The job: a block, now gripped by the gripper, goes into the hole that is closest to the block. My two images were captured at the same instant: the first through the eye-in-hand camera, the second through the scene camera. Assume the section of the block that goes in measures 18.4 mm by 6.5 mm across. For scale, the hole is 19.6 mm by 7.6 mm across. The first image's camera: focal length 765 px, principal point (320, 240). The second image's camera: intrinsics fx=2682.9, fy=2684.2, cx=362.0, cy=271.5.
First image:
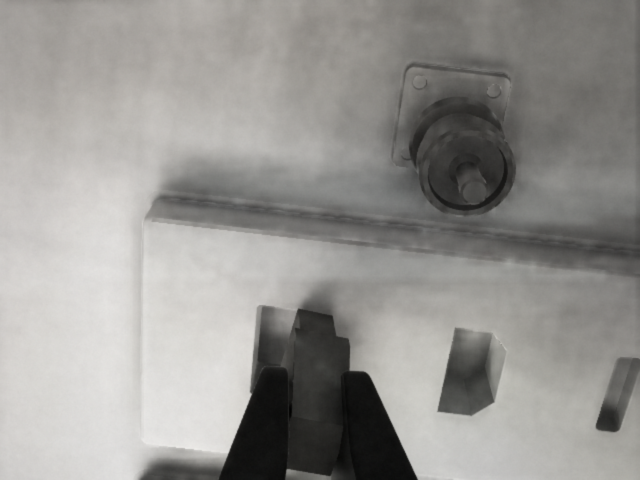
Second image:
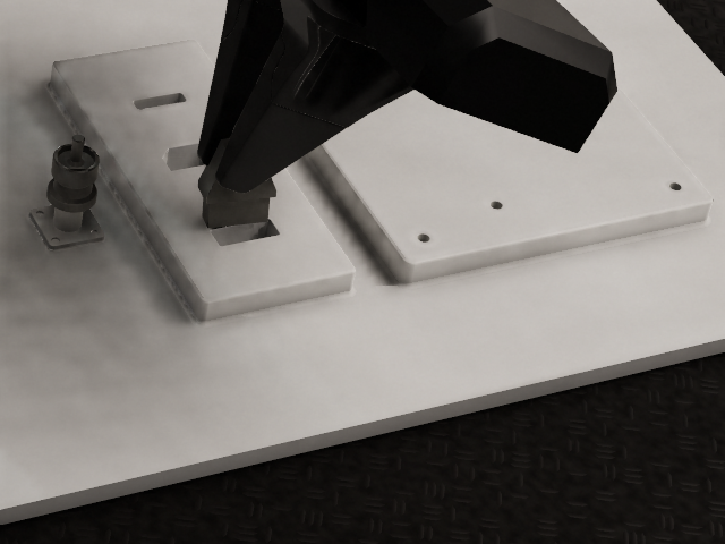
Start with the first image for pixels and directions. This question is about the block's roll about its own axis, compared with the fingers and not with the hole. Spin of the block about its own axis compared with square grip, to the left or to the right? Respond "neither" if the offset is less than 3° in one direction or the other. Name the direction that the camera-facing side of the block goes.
Right

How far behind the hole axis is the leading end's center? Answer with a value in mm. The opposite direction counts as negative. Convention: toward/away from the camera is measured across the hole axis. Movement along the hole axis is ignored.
-1

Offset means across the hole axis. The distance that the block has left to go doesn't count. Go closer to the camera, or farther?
Farther.

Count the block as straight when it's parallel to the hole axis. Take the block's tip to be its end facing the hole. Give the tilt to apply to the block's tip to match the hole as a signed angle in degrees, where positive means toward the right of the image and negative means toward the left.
+7°

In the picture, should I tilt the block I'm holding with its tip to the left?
No

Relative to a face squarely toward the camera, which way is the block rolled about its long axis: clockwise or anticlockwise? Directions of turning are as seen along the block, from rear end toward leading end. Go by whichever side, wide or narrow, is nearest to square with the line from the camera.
Clockwise

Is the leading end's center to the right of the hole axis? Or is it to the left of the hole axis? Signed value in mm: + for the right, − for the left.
5

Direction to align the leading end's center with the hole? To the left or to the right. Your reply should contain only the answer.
Left

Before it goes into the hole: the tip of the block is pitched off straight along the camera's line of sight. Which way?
Away from the lens

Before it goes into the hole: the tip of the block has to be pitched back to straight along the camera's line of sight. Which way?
Toward the lens

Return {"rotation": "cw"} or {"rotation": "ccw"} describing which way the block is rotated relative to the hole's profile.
{"rotation": "cw"}
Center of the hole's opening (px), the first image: (273, 353)
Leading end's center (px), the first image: (302, 354)
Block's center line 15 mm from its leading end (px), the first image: (306, 404)
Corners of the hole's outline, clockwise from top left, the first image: (257, 304), (299, 309), (289, 398), (249, 394)
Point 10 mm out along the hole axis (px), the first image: (268, 384)
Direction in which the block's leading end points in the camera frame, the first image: [-0.08, -0.41, 0.91]
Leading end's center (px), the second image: (235, 218)
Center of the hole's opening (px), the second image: (245, 232)
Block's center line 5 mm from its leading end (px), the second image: (236, 204)
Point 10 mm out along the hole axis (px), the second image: (249, 206)
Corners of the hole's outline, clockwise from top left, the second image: (209, 229), (269, 218), (280, 234), (220, 246)
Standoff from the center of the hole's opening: 1 mm
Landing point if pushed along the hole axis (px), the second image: (234, 221)
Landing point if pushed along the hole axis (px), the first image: (302, 351)

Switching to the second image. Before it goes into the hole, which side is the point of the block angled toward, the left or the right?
It's angled toward the right.

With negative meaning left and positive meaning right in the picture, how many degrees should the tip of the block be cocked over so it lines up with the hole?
-5°
